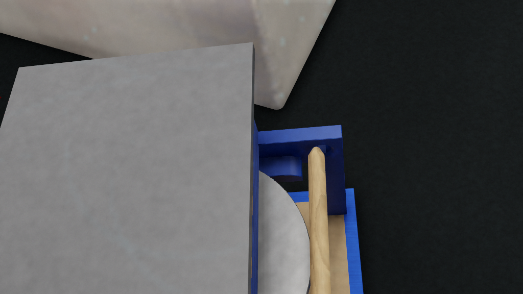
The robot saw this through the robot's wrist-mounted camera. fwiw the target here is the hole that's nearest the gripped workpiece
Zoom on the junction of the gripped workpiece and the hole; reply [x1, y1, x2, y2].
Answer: [260, 90, 370, 200]
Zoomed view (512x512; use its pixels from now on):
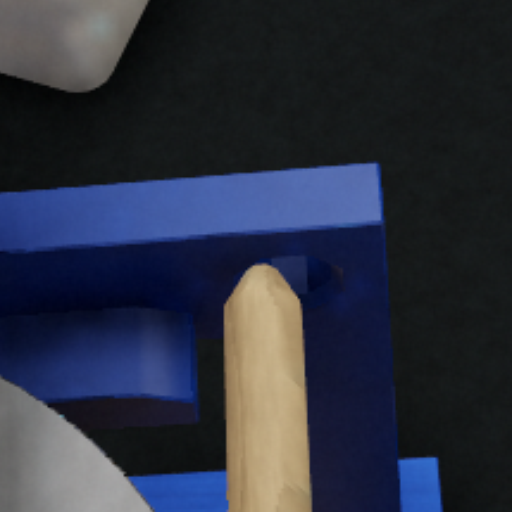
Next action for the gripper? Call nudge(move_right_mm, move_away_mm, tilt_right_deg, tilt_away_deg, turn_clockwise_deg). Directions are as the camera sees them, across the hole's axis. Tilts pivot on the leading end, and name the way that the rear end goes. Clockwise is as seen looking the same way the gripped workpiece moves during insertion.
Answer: nudge(2.8, 7.1, 1, 14, 0)
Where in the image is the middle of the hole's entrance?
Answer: [288, 283]
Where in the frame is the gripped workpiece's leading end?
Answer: [261, 273]
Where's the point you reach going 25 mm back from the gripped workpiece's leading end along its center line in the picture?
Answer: [267, 453]
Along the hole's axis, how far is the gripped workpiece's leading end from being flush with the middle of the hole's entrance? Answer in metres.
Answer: 0.003 m
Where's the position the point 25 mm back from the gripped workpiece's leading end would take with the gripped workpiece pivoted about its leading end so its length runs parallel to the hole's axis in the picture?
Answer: [273, 486]
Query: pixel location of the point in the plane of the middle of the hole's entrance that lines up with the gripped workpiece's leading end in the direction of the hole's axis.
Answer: [260, 253]
